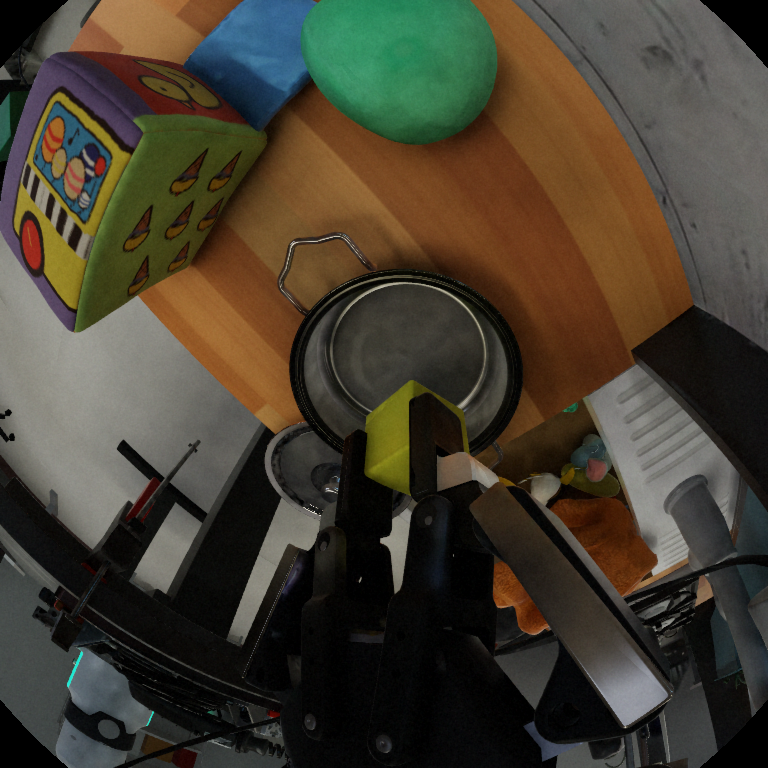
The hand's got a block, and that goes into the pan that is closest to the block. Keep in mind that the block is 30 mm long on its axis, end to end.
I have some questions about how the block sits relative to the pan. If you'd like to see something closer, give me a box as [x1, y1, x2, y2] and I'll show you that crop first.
[270, 190, 650, 570]
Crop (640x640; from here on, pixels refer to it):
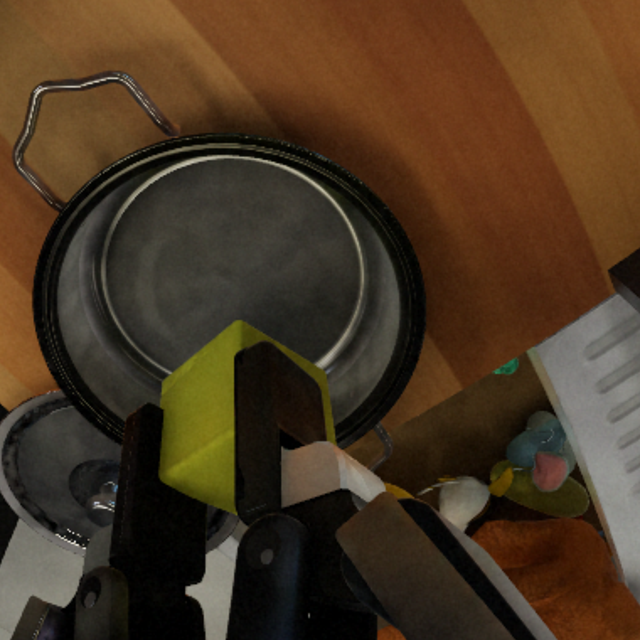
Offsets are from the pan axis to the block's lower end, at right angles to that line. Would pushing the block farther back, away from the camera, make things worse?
Yes
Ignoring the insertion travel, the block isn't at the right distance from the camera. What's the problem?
It's too far from the camera.
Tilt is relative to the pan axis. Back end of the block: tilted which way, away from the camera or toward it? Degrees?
Away from the camera, 15°
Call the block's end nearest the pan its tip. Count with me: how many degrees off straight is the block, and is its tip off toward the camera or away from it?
15 degrees, toward the camera.
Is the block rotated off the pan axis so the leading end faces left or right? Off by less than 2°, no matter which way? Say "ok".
left
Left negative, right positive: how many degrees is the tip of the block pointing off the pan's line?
-5°
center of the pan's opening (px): (225, 335)
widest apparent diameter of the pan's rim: 380 px
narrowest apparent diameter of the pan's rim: 330 px
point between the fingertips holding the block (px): (224, 401)
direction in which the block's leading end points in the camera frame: [0.04, -0.71, 0.70]
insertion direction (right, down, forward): [0.11, -0.51, 0.85]
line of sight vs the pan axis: 32°
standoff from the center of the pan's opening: 8 mm
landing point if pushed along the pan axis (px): (245, 357)
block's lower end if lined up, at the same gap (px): (223, 352)
